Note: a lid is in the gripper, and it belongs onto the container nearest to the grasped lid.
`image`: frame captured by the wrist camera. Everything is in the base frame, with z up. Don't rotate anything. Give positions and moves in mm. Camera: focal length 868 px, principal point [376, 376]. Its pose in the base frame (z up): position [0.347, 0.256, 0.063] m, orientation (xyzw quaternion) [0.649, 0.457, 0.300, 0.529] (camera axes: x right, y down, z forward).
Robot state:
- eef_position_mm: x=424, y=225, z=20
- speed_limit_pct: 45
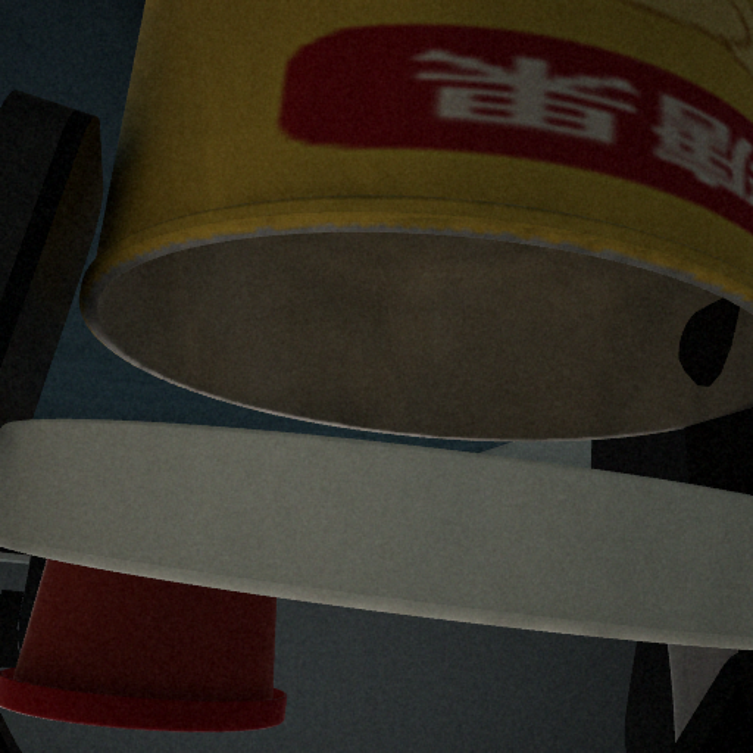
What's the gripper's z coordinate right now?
20

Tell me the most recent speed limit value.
45%
